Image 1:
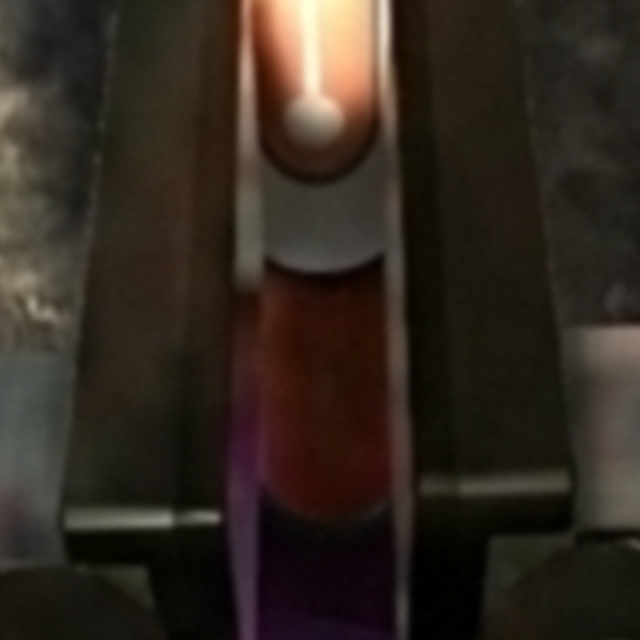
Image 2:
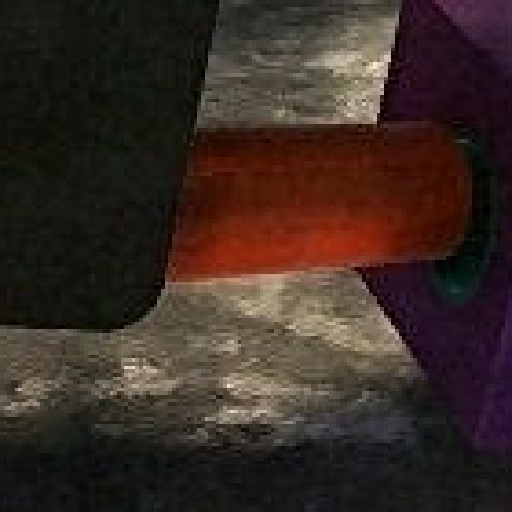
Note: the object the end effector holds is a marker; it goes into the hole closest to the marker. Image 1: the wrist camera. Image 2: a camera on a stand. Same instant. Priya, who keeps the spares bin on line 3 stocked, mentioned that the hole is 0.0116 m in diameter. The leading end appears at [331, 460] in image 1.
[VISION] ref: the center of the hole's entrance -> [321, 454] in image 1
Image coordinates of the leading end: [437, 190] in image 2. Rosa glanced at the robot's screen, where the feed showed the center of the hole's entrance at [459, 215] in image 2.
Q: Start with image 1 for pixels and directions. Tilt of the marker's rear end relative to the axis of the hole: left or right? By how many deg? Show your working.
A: Leading end at [331, 460]
30 mm back along its center line: [320, 137]
If it were straight, that would be at [412, 160]
The difference has a component of 95.5 px left
At about 16.86 px/mm, that's 95.5 / 16.86 = 5.7 mm
Its rear end leans asin(5.7 / 30) = 11° that way, so its leading end points right
Answer: left, 11 deg
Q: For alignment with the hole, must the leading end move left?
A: yes
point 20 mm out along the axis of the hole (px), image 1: [370, 269]
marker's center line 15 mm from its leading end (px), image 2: [255, 201]
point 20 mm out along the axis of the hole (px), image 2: [199, 199]
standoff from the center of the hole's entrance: 2.0 mm
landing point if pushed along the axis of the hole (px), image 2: [461, 192]
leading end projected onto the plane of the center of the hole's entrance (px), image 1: [326, 477]
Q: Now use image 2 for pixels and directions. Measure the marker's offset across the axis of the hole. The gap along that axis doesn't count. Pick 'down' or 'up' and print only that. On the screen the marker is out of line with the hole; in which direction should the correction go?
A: down
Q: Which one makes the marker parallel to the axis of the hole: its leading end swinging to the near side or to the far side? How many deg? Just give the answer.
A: near side, 9 deg
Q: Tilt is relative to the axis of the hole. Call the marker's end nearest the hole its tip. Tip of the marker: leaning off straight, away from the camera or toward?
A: Away
